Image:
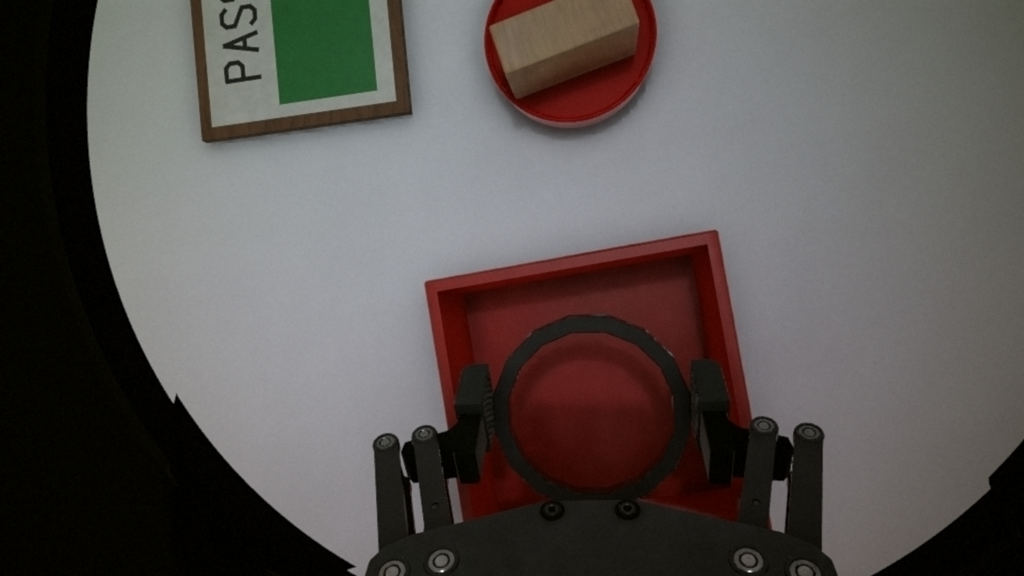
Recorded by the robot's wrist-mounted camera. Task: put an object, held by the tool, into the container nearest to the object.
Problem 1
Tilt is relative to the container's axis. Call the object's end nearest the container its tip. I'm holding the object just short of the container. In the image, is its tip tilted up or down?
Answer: Up
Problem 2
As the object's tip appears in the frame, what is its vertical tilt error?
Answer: Tip tilted up
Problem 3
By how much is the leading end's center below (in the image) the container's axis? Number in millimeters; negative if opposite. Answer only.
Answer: 0
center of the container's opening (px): (591, 404)
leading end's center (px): (590, 409)
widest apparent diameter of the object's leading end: 197 px
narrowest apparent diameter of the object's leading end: 186 px
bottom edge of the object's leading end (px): (590, 503)
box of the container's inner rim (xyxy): [435, 242, 759, 560]
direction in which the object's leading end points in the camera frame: [0.12, -0.08, 0.99]
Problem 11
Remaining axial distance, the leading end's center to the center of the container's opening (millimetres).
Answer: Unclear from nearly end-on: probably 0 to 19 mm. A side view would help.
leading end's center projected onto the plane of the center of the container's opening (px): (591, 405)
